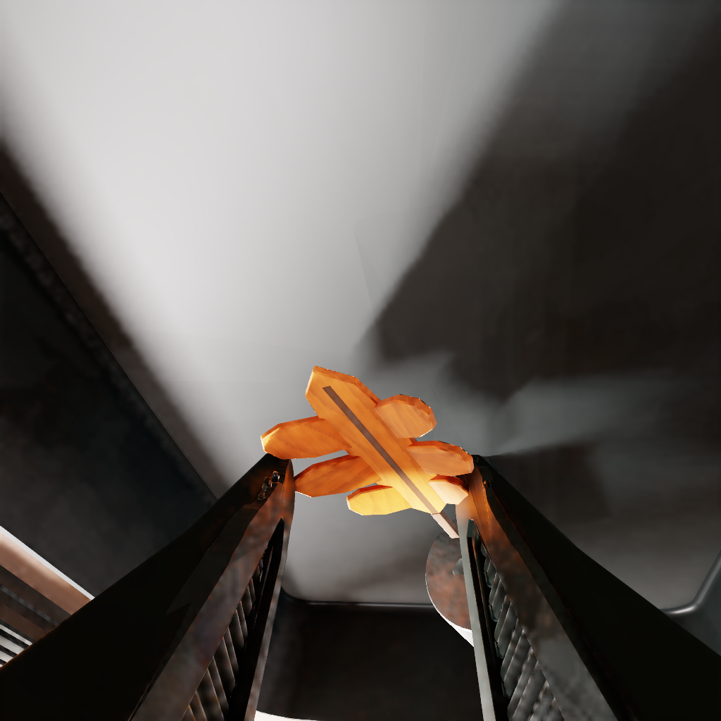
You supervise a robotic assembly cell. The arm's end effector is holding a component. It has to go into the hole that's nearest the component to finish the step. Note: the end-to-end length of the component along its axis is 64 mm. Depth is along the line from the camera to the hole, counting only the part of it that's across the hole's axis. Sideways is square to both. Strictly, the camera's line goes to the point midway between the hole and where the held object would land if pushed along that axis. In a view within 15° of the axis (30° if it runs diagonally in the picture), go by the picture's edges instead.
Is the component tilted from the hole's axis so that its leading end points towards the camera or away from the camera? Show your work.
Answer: If it were straight, the component would be seen about 36° from end-on
It's seen about 30° from end-on
Its rear end leans 36 - 30 = 6° towards the camera, so its leading end points away from the camera
Final answer: Away
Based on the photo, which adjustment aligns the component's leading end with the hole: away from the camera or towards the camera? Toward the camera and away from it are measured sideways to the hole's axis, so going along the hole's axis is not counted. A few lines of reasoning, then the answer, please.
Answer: Leading end at [455, 534], hole at [481, 564]
Gap along the axis ≈ 5.0 mm
Pushed straight in, it lands at [464, 544]
Its miss has a component of 26.3 px away from the camera
Scale that way ≈ 3.78 px/mm
Offset = 26.3 / 3.78 = 7.0 mm
Final answer: Towards
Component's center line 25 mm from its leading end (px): [414, 485]
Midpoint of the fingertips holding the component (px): [382, 476]
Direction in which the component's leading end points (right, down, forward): [0.48, 0.64, 0.60]
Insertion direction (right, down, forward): [0.51, 0.69, 0.51]
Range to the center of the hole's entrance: 12.4 cm
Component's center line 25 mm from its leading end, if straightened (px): [408, 477]
